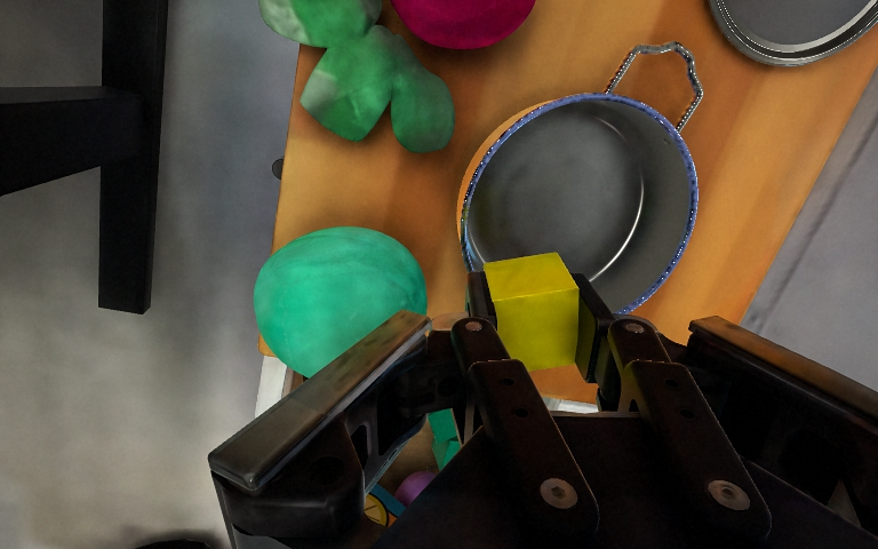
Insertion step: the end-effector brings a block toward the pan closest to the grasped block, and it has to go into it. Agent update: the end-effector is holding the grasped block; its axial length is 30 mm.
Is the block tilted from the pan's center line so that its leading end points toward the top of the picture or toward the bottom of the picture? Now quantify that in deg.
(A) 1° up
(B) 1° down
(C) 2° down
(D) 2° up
D

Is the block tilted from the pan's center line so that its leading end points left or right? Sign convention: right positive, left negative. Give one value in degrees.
4

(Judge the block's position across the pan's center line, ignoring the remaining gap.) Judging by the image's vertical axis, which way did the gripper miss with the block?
Down

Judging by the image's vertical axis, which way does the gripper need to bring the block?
Up

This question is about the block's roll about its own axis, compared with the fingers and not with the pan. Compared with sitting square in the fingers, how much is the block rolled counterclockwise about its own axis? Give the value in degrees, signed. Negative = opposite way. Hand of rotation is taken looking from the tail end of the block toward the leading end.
8
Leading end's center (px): [521, 291]
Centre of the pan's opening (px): [581, 224]
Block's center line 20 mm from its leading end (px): [534, 318]
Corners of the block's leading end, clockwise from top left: [482, 260], [557, 251], [557, 320], [488, 329]
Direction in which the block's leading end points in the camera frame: [-0.06, -0.41, 0.91]
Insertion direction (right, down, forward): [-0.13, -0.38, 0.92]
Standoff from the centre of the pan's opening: 18.0 mm
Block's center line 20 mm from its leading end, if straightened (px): [539, 316]
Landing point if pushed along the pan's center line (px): [508, 273]
